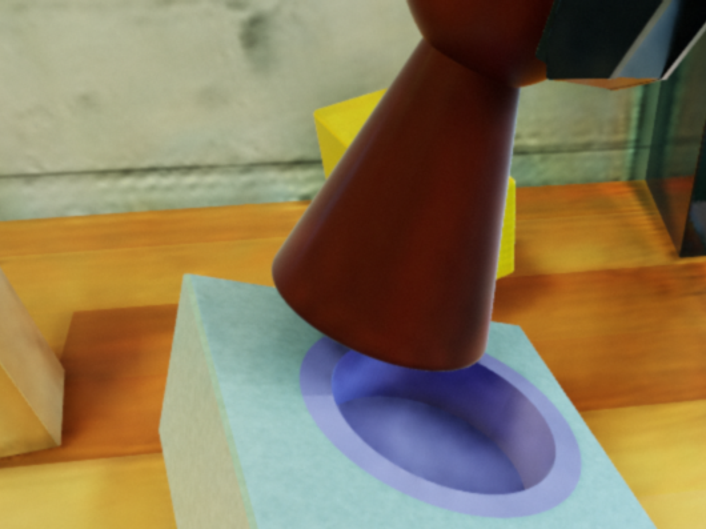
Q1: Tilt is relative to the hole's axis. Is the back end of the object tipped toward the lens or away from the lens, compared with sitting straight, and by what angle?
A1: Away from the lens, 2°

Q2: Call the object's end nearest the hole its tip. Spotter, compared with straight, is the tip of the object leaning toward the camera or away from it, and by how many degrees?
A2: Toward the camera, 2°

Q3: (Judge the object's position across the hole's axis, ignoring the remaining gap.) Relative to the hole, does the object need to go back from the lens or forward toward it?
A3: Forward toward the lens, 10 mm.

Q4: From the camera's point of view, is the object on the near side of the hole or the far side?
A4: The far side.

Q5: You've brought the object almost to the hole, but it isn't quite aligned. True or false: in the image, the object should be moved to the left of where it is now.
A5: False

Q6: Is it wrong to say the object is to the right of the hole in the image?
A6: Yes
